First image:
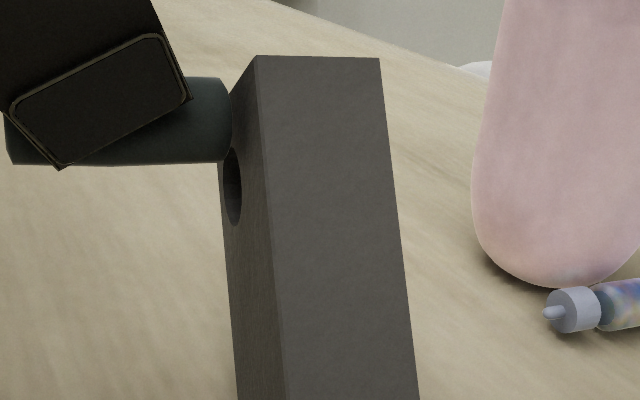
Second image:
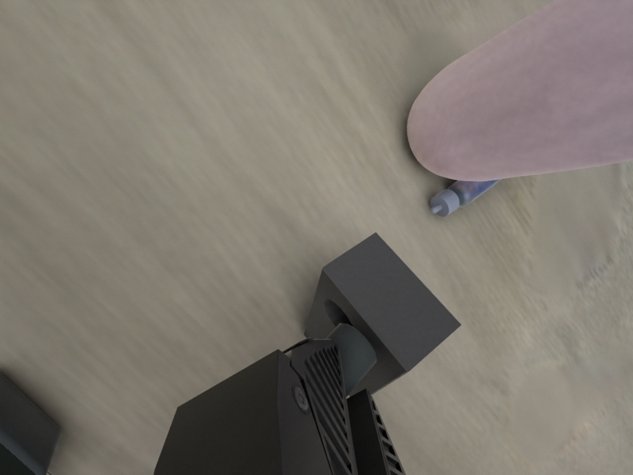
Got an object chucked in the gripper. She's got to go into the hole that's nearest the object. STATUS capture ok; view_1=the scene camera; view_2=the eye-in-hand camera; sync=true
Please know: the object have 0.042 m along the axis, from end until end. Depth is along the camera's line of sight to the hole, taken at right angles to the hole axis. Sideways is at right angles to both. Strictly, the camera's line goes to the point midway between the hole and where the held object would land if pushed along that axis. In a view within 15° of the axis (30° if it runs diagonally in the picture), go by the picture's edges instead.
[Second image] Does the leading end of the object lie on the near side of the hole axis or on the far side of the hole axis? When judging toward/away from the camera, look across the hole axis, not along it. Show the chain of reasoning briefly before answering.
The second image: leading end at (358, 341), hole at (339, 320)
The first image: leading end at (221, 119), hole at (231, 186)
Let g be the gap along the axis, d the offset away from the second image's camera, and s the offset downward in the second image
s ≈ 10.3 mm
In the second image it looks -1.1 mm out along the axis: 0.95 g + 0.31 d - 0.01 s = -1.1
In the first image it looks -14.4 mm across the axis (down is positive): 1.0 d - 0.02 s = -14.4
Solving: g = 3.6 mm, d = -14.2 mm
=> Near side
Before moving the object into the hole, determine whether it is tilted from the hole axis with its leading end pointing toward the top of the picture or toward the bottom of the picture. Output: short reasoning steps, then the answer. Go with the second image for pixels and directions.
Leading end at (358, 341)
10 mm back along its center line: (339, 361)
If it were straight, that would be at (337, 358)
The difference has a component of 3.4 px toward the bottom of the picture
At about 3.03 px/mm, that's 3.4 / 3.03 = 1.1 mm
Its tail end leans asin(1.1 / 10) = 6° that way, so its leading end points toward the top of the picture
=> Up
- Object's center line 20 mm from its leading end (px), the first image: (125, 121)
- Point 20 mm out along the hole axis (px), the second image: (299, 350)
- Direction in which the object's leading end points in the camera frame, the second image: [0.72, -0.58, 0.39]
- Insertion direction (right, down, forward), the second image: [0.79, -0.49, 0.38]
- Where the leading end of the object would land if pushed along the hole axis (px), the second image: (366, 335)
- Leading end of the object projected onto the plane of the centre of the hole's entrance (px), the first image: (237, 119)
